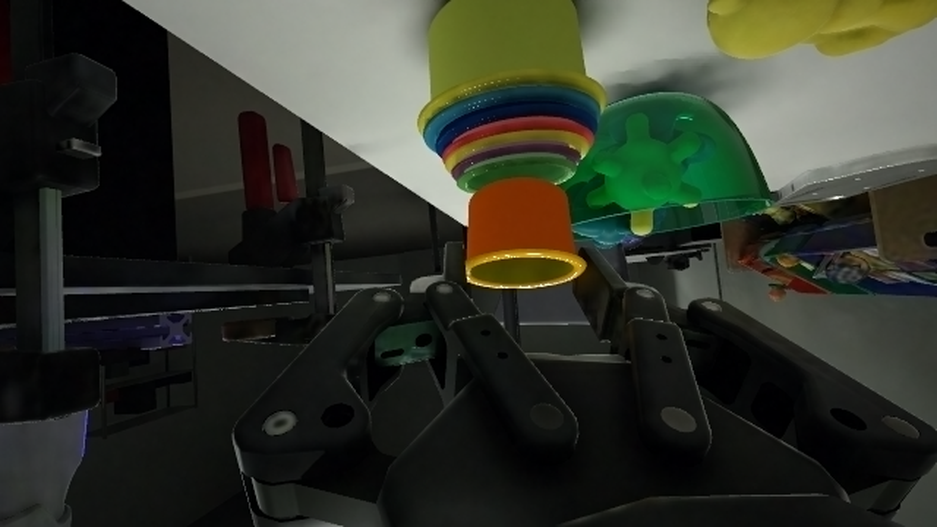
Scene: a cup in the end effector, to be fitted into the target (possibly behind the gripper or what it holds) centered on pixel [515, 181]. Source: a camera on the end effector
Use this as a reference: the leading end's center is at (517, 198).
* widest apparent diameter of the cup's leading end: 93 px
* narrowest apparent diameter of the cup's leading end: 42 px
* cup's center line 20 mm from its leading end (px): (519, 242)
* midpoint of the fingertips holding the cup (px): (517, 262)
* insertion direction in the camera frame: [-0.09, -0.99, 0.07]
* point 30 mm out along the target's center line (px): (522, 245)
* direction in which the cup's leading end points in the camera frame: [-0.01, -0.95, 0.30]
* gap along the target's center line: 10.8 mm
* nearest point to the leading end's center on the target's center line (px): (518, 204)
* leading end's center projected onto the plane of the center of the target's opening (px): (514, 173)
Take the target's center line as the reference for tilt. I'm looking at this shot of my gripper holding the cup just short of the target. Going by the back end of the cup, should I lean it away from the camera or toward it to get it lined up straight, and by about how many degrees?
Away from the camera, 14°
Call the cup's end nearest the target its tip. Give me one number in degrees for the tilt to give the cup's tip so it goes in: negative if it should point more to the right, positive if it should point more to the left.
+3°
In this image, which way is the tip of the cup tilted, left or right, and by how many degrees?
Right, 3 degrees
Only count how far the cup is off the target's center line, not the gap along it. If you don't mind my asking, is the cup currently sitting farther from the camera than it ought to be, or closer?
closer
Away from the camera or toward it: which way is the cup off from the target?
toward
